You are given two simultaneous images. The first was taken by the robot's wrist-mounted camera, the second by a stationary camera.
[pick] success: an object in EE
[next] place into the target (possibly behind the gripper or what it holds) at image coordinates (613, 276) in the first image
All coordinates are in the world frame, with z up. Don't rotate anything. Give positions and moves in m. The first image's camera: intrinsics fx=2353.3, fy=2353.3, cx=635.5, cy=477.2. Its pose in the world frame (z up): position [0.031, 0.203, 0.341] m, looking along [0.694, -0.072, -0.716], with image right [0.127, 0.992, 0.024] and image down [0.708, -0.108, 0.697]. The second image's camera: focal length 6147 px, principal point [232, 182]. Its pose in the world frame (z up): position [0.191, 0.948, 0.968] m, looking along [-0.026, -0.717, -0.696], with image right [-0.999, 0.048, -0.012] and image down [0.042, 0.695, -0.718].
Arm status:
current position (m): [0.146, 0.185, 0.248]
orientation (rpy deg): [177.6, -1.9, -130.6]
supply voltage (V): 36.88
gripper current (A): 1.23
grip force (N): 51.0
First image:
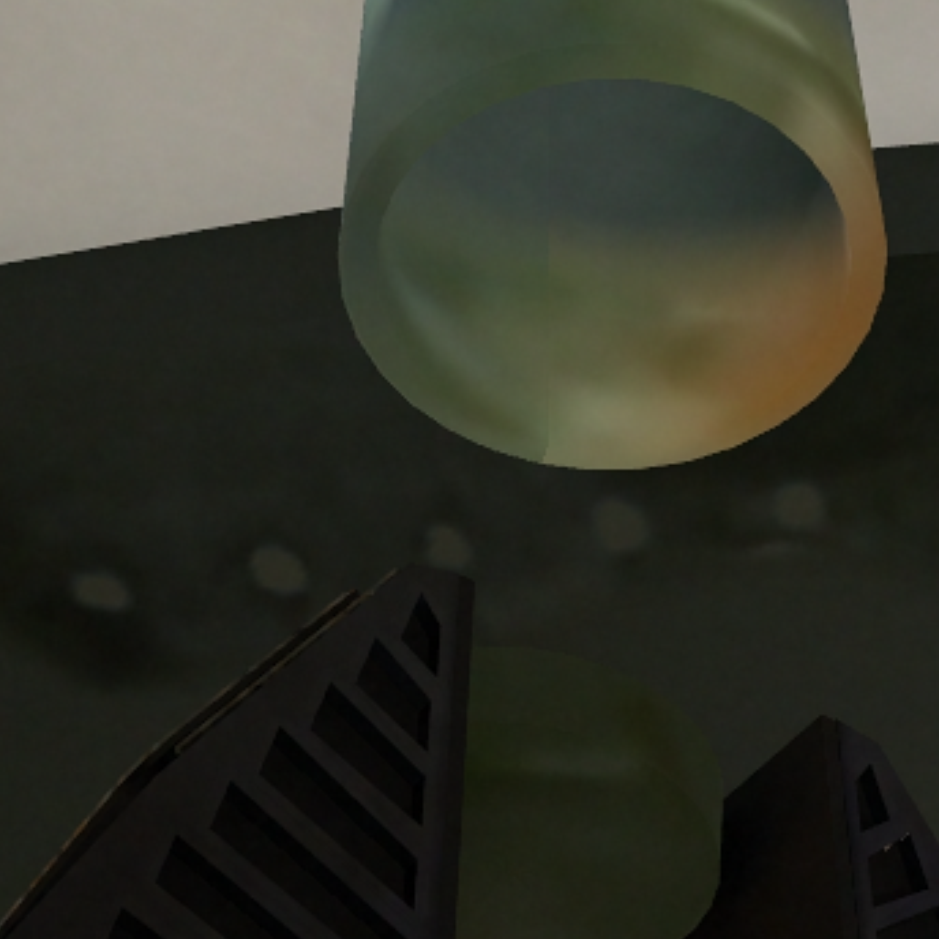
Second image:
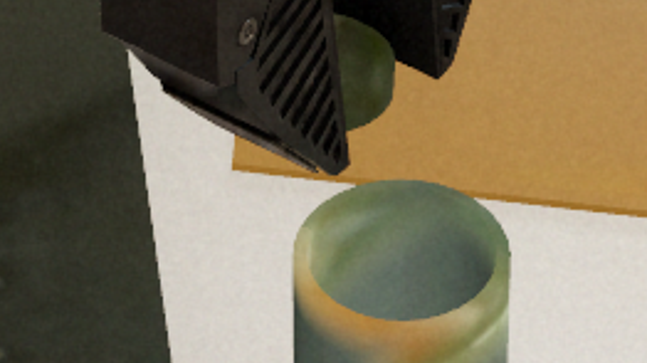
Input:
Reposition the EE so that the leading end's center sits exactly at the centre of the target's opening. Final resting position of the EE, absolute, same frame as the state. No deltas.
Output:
[0.132, 0.193, 0.216]

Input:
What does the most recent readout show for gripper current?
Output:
1.23 A

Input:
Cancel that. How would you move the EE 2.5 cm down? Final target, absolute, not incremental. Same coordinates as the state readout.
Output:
[0.146, 0.185, 0.223]
